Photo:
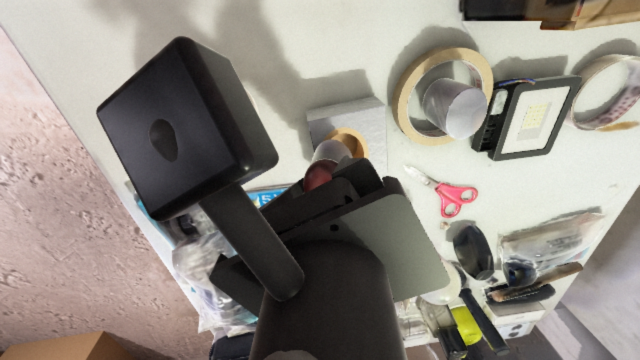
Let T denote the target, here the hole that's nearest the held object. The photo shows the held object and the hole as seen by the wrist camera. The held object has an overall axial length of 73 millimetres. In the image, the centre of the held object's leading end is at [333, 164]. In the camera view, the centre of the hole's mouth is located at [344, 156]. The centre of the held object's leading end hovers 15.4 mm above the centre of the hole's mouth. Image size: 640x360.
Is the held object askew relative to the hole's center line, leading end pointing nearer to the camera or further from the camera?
further

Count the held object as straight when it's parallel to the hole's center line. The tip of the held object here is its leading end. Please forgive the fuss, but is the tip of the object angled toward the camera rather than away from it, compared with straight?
No

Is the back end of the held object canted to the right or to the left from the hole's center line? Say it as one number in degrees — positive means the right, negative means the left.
-8.2

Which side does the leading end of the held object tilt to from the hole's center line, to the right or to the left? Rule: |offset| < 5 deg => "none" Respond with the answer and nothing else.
right
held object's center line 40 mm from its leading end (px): [330, 178]
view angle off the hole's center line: 28.7 deg
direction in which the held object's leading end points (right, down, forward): [0.12, -0.36, 0.93]
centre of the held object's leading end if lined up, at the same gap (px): [347, 163]
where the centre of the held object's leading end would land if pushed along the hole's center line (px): [331, 157]
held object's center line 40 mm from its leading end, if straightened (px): [340, 186]
